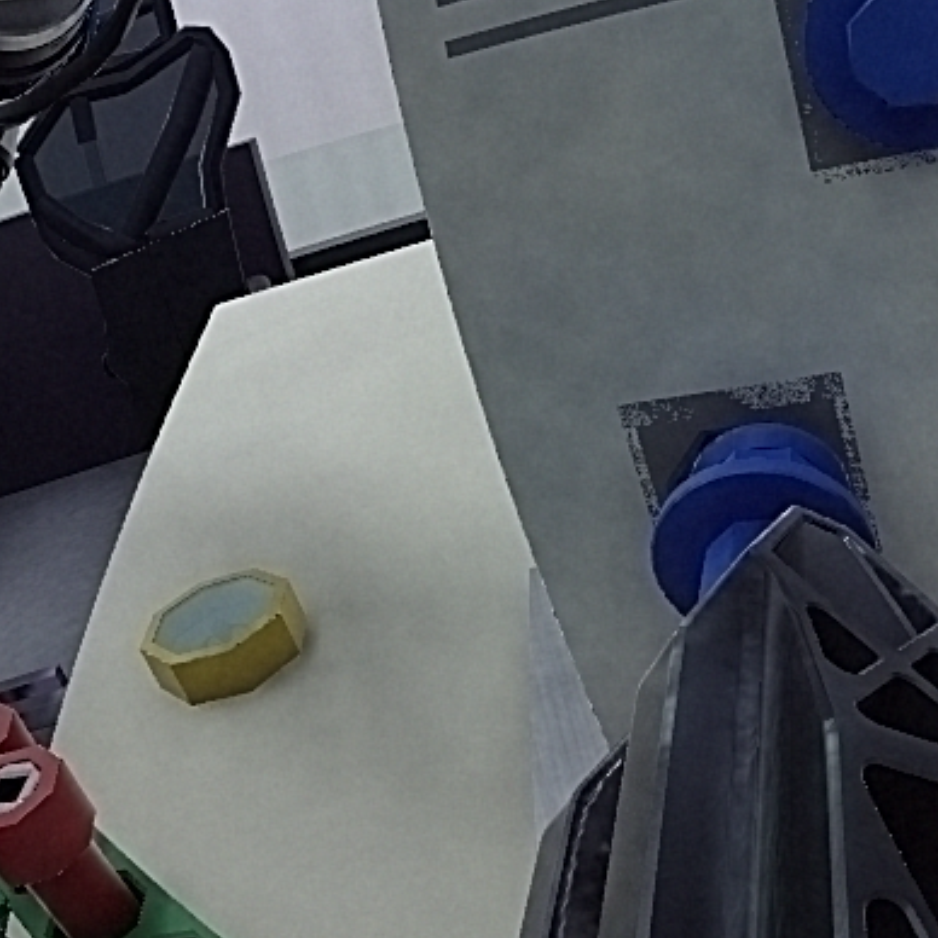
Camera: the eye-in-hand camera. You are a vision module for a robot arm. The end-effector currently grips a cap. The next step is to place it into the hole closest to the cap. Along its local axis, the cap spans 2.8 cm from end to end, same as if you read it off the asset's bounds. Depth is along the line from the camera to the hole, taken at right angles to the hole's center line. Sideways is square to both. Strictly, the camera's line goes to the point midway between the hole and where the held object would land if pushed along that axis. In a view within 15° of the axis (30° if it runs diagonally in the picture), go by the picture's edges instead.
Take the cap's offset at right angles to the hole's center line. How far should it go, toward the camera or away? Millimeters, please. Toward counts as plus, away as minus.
-5.1 mm

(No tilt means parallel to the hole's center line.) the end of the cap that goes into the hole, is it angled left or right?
left

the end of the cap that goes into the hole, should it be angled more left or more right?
right

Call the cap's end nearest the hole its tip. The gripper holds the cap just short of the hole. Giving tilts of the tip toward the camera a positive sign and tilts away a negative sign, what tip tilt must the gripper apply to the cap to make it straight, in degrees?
-4°

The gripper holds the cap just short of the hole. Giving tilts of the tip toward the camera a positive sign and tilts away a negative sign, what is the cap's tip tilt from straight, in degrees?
+4°

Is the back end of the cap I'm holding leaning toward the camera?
No.
